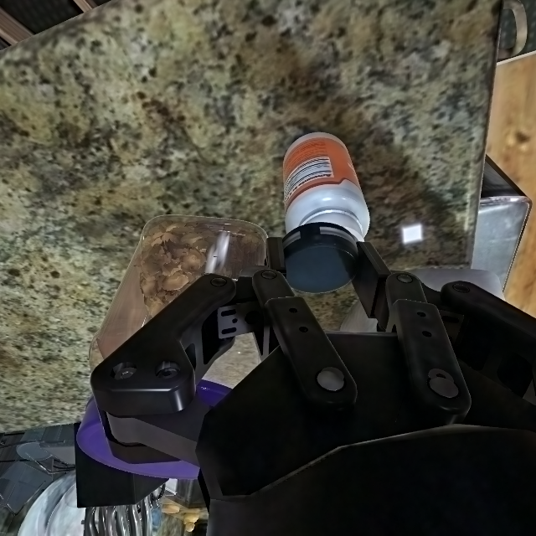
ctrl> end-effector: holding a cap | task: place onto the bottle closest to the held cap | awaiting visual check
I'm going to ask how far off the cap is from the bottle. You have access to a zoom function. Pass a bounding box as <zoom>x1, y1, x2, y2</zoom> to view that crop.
<zoom>230, 150, 420, 340</zoom>
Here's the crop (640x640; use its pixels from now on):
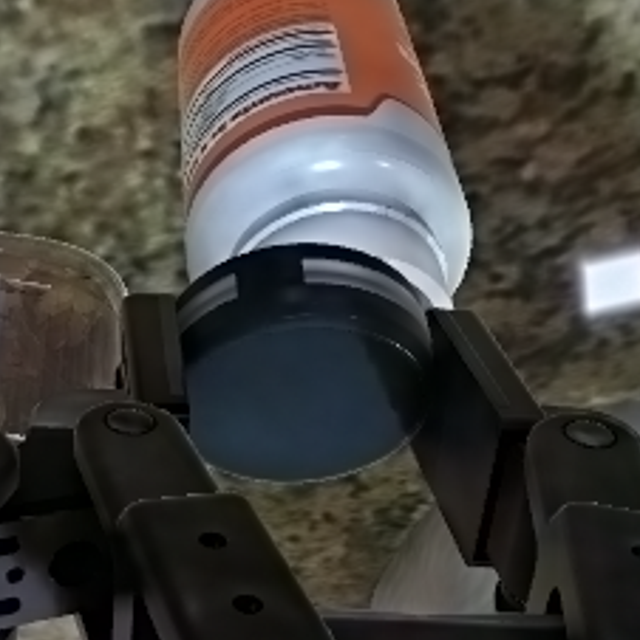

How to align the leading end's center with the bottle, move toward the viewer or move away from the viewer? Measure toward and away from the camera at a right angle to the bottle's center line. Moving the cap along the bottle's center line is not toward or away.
Away

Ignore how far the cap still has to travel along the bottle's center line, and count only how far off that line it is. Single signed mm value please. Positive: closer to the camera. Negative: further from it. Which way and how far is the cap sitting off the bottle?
14

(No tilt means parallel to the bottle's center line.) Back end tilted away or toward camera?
away

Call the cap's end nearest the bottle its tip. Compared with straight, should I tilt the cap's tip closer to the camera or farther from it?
Farther from the camera.

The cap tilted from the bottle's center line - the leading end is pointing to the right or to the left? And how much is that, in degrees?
Right, 0.7°
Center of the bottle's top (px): (343, 343)
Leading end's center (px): (291, 336)
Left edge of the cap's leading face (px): (164, 356)
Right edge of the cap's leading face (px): (424, 316)
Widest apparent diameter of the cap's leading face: 264 px
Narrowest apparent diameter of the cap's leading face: 174 px
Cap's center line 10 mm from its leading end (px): (298, 387)
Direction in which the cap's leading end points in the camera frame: [0.00, -0.77, 0.64]
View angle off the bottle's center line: 42.1°
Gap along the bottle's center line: 12 mm
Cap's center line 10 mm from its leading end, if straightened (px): (297, 382)
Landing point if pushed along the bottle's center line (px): (285, 286)
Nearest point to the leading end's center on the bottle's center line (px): (352, 393)
